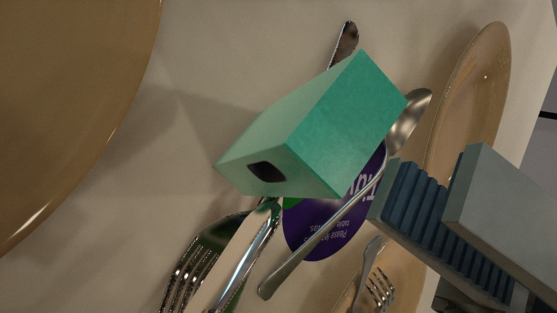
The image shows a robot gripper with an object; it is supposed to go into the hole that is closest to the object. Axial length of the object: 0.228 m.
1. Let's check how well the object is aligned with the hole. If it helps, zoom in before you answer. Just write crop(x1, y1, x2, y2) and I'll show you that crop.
crop(150, 93, 370, 313)
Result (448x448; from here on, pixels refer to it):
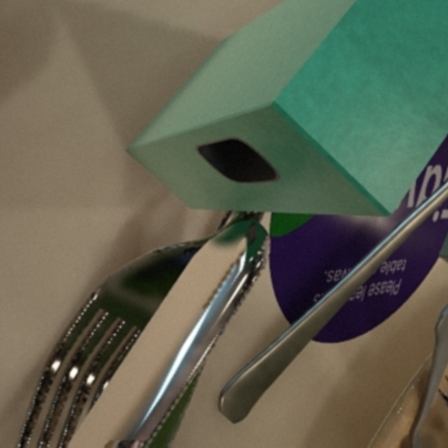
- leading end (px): (251, 226)
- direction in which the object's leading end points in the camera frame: [0.52, -0.72, 0.45]

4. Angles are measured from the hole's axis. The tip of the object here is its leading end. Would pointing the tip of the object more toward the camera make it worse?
No

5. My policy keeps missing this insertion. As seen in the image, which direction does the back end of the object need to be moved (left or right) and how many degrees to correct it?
Left, 3 degrees

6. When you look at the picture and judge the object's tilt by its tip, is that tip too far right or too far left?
The tip is too far left.
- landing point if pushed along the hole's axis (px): (273, 198)

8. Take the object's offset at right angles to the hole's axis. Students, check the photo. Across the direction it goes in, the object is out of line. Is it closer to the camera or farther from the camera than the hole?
Farther

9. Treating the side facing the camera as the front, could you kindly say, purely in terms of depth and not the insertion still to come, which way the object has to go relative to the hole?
Toward the front
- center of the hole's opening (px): (235, 162)
